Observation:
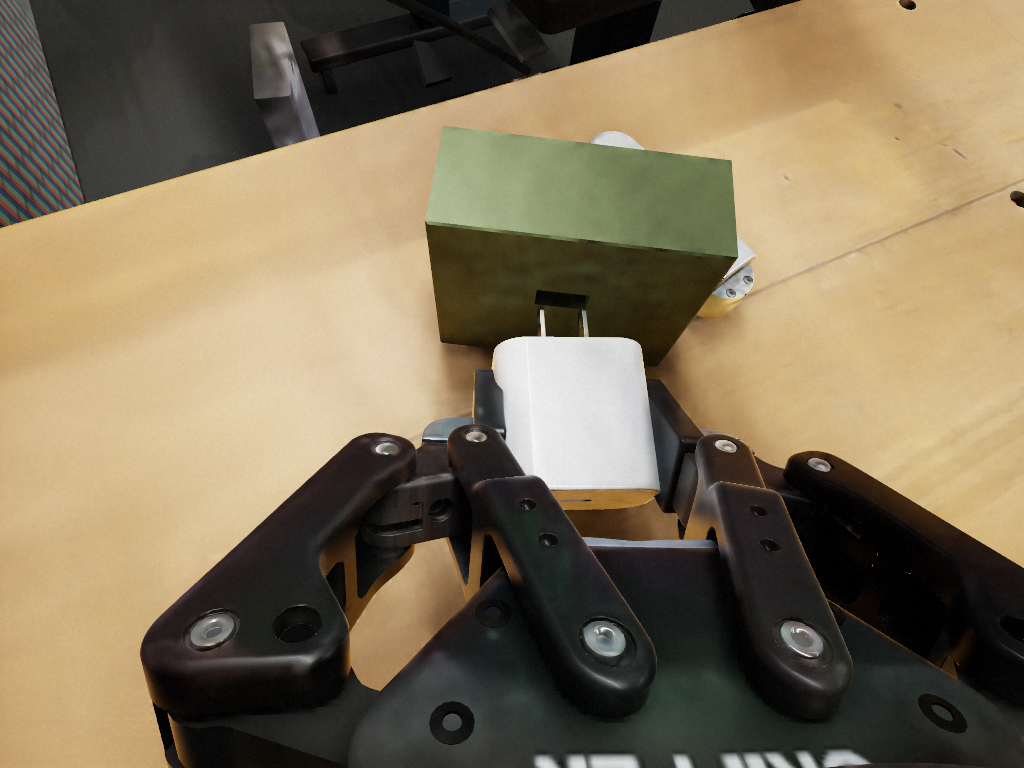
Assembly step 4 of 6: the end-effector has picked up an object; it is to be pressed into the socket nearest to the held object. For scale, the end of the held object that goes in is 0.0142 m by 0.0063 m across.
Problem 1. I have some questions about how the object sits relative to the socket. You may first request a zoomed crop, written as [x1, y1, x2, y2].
[390, 220, 670, 500]
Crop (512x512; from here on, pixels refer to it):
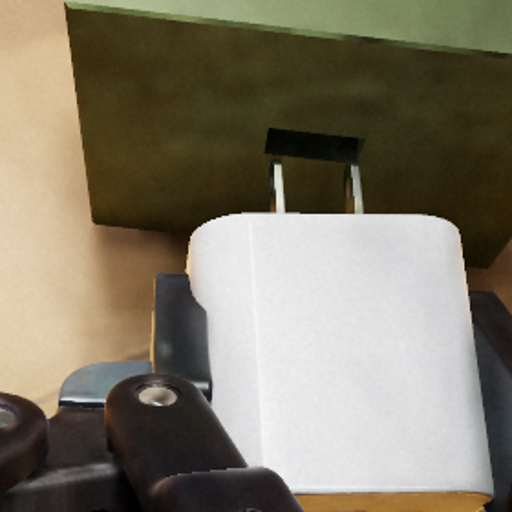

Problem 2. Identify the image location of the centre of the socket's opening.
(313, 146)

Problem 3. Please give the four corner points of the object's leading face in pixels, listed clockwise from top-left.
(272, 154), (358, 155), (351, 173), (267, 172)

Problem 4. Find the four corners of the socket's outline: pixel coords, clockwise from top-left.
(268, 127), (365, 138), (356, 164), (263, 153)

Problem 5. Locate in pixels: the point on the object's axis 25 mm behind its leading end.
(323, 303)

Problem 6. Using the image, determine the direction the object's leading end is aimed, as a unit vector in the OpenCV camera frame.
[-0.03, -0.92, 0.39]

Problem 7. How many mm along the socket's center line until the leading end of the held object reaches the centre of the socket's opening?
5.4 mm

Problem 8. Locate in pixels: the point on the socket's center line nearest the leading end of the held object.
(311, 173)

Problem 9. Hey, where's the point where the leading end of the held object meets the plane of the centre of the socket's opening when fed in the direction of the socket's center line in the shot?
(314, 136)

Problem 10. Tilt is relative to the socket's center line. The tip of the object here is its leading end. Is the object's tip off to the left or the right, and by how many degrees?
The left, 7°

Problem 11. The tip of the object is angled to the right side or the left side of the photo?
It is angled to the left side.

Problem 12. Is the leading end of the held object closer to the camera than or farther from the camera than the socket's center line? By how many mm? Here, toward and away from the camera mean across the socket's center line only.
3.2 mm closer

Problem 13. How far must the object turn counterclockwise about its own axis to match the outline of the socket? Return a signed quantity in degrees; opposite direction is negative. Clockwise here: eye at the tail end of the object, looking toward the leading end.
1

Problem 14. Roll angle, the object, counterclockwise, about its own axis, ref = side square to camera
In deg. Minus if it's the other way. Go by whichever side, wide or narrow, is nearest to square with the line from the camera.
-12
